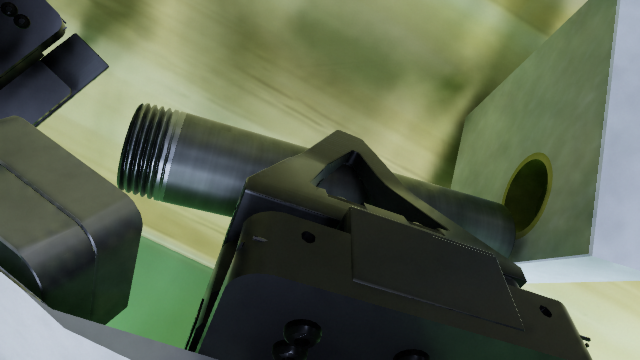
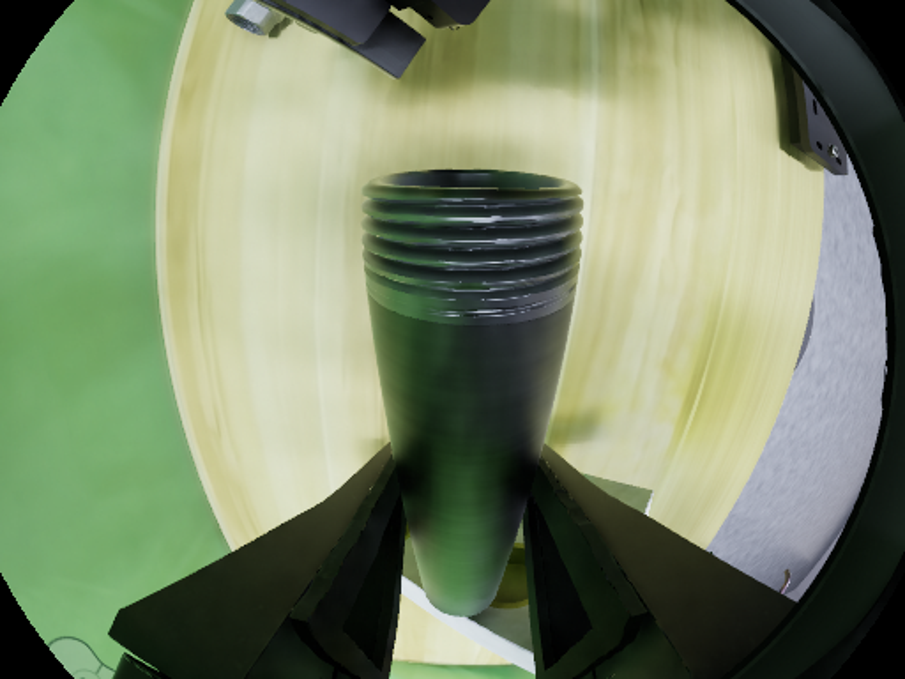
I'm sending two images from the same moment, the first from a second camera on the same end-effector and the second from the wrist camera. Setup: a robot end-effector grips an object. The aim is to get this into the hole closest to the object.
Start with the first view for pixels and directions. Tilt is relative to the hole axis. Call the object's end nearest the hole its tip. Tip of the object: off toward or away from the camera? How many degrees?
Away, 17°

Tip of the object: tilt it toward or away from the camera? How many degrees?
Toward, 17°

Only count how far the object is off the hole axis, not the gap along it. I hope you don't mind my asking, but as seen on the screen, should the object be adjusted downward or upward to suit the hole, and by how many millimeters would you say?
Upward, 22 mm

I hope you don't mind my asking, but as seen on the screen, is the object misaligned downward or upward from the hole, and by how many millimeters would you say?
Downward, 22 mm

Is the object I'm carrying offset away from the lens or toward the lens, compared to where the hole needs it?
It's offset away from the lens.

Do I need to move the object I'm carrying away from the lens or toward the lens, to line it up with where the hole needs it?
I need to move it toward the lens.
